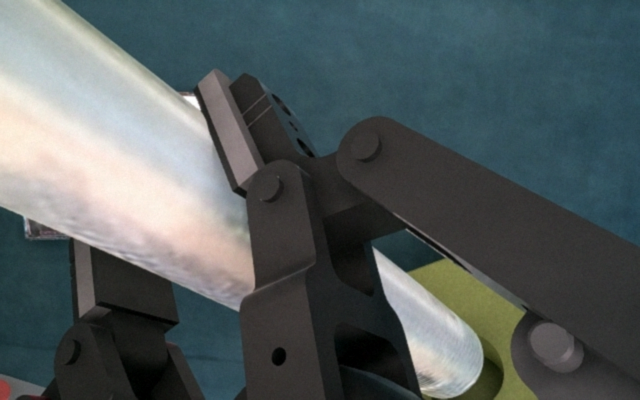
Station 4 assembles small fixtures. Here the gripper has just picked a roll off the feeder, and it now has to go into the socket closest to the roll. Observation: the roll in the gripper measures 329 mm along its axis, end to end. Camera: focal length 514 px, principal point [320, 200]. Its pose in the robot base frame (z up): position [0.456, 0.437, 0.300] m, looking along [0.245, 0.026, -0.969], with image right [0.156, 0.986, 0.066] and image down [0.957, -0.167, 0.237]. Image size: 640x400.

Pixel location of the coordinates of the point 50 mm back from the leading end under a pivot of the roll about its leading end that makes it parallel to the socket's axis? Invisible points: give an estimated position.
[423, 308]
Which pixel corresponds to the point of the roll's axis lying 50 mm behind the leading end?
[392, 326]
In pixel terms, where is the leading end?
[445, 358]
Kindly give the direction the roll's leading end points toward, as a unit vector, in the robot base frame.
[0.69, 0.50, -0.52]
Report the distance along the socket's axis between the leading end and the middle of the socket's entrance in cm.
1.4 cm
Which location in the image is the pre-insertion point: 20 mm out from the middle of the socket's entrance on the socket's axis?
[453, 353]
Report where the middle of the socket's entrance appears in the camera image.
[460, 370]
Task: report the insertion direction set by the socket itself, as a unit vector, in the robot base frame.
[0.80, 0.26, -0.54]
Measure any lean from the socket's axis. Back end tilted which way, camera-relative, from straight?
Toward the camera.
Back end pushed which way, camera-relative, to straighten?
Away from the camera.
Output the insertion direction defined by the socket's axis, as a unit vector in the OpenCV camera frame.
[0.34, 0.60, 0.73]
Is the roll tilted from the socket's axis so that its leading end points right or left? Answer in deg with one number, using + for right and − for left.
15
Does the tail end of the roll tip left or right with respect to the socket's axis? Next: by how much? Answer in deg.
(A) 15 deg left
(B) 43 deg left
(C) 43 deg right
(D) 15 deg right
A
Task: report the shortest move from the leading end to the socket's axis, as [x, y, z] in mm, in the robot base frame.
[0.1, 3.9, 1.9]
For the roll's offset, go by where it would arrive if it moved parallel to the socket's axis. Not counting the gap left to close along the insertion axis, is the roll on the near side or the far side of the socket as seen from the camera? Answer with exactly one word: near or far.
far
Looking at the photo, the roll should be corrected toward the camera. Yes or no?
Yes
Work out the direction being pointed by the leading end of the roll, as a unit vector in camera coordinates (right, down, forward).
[0.57, 0.45, 0.69]
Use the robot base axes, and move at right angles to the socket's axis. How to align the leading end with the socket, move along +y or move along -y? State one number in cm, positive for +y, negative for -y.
0.4
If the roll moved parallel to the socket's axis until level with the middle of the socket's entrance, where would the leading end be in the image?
[450, 369]
